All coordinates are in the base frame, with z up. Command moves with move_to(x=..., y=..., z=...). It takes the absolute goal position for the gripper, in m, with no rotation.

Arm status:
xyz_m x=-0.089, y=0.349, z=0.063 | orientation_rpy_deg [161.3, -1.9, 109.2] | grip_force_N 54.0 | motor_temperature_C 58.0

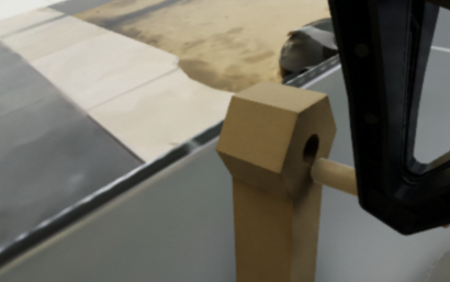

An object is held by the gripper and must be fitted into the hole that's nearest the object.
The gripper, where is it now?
x=-0.089, y=0.349, z=0.063
